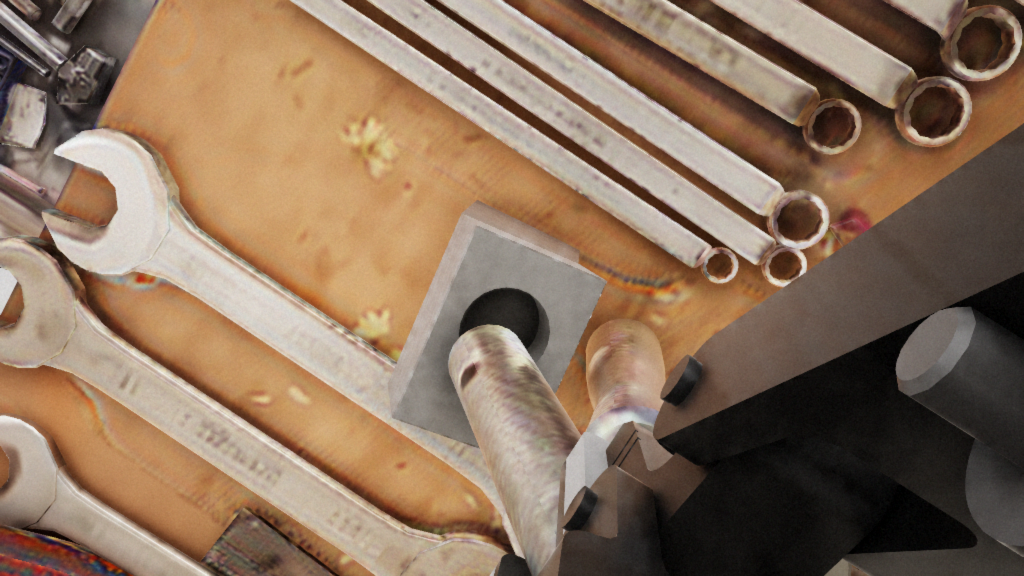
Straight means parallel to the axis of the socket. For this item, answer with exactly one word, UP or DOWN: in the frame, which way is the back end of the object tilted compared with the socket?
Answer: DOWN

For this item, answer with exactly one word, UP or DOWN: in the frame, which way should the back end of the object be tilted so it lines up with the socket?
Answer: UP

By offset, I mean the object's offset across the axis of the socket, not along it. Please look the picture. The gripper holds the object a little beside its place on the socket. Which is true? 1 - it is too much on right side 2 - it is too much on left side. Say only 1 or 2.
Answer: 2

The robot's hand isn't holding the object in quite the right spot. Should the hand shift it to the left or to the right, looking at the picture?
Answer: It should shift it to the right.

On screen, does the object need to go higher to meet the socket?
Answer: Yes

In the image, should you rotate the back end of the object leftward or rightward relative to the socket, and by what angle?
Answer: Leftward, 2°

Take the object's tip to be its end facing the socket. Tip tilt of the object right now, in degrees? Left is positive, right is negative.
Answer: +2°

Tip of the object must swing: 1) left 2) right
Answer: 2
